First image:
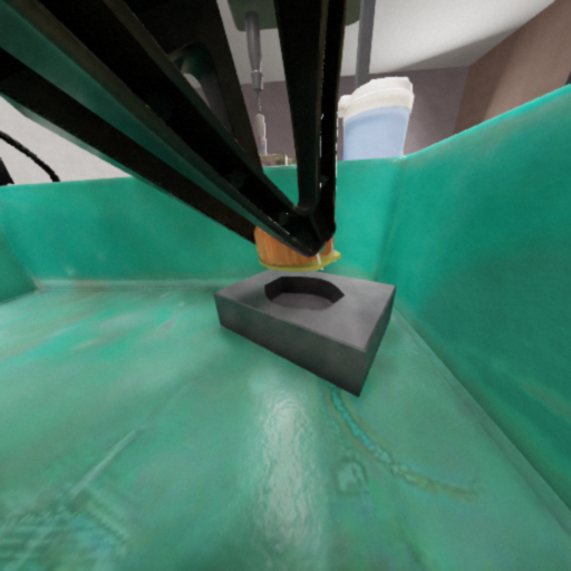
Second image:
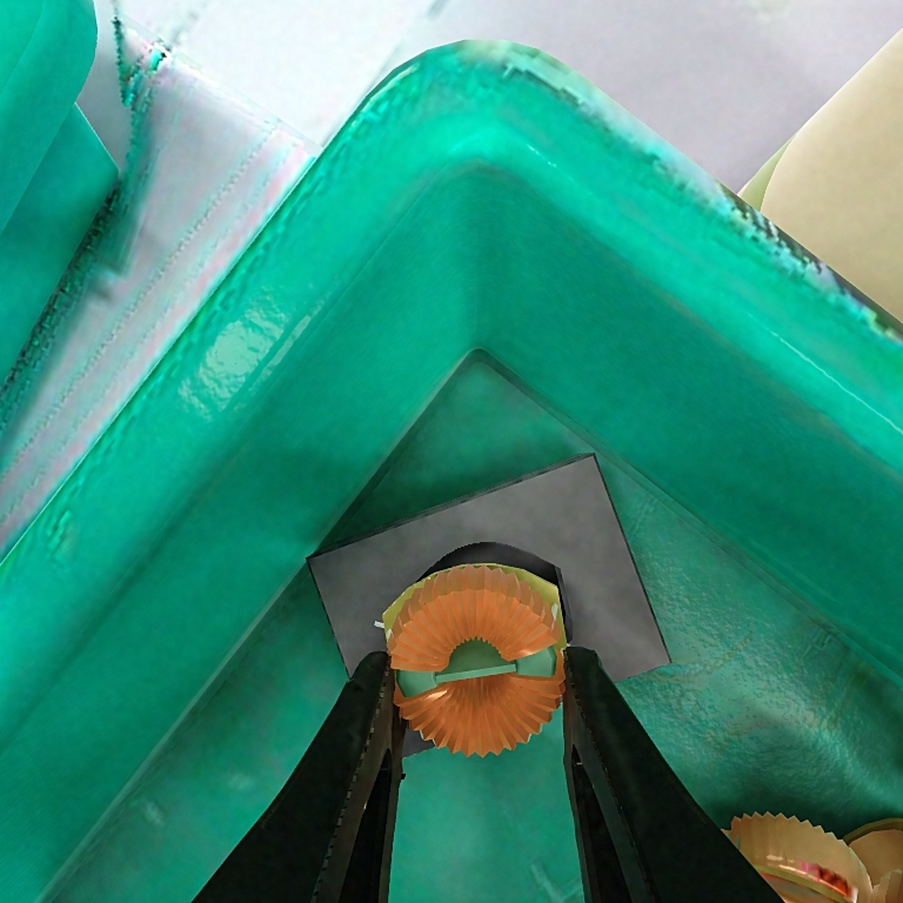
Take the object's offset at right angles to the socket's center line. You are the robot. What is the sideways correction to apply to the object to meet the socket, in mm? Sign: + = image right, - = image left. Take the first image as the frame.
+2.1 mm
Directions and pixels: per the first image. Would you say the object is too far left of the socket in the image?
Yes
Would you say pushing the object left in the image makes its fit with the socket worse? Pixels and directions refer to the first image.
Yes
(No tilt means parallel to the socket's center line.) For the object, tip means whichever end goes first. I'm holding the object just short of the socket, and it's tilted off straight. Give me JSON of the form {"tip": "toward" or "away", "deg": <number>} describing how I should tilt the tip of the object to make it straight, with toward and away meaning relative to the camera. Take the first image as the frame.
{"tip": "toward", "deg": 2}
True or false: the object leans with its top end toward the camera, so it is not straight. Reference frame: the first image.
True
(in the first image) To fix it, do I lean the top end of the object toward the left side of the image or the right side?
Right side
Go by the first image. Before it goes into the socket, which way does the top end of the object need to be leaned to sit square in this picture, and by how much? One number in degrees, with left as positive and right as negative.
-5°
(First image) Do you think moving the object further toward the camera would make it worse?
No
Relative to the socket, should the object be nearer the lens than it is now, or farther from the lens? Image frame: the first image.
Nearer
